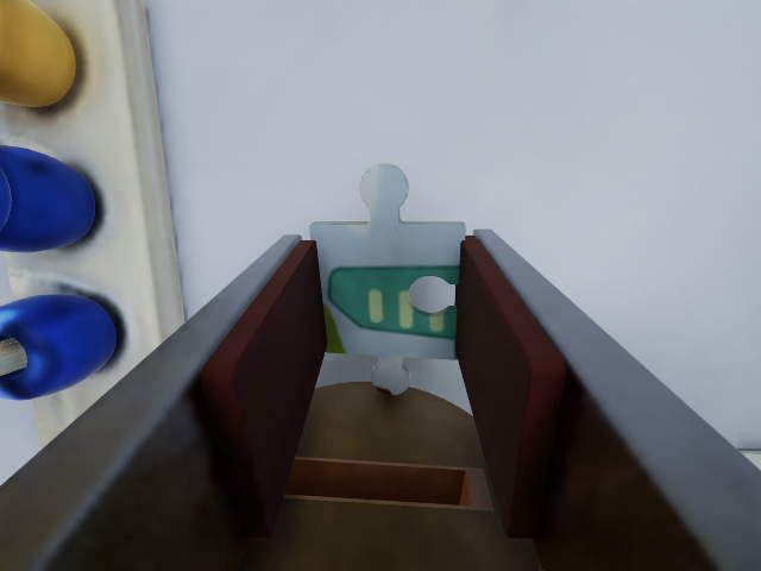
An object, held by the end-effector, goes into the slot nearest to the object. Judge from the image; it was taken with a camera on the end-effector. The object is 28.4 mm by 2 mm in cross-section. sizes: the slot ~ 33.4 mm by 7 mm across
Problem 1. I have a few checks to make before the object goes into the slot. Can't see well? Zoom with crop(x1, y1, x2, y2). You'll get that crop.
crop(120, 110, 580, 570)
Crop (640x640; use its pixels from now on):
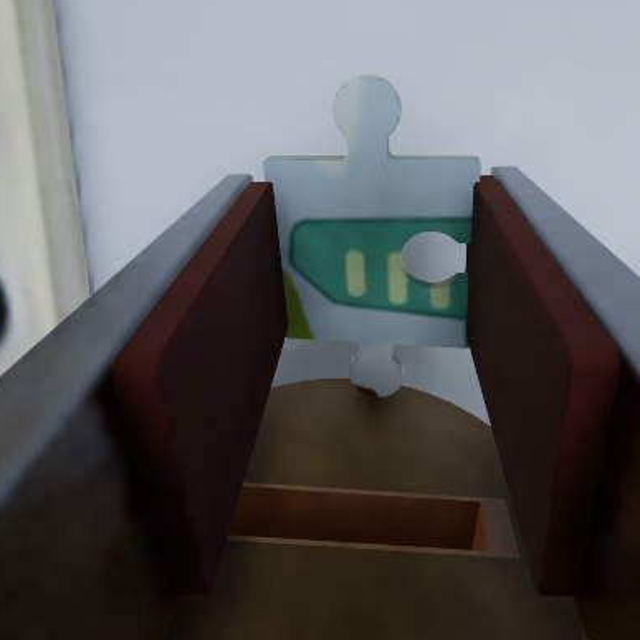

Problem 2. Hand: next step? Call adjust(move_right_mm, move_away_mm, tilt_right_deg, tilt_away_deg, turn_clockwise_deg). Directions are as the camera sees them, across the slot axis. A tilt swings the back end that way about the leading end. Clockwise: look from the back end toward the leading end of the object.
adjust(-3.0, -23.1, 5, 2, -7)

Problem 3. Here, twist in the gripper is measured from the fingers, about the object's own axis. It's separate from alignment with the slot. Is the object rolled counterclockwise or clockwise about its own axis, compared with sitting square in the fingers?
clockwise

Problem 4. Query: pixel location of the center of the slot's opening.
[347, 516]

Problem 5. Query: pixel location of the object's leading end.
[377, 393]

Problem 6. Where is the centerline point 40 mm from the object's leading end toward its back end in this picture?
[368, 147]

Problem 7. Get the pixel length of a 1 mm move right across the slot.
8.3

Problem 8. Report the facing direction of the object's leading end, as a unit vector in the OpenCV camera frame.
[0.04, 0.91, 0.42]

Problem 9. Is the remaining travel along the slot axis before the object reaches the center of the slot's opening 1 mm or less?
yes

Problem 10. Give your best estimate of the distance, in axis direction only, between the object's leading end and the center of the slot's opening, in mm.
0.4 mm

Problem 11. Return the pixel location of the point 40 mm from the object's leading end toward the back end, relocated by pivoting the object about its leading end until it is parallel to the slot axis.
[395, 145]

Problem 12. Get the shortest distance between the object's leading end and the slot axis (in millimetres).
23.3 mm
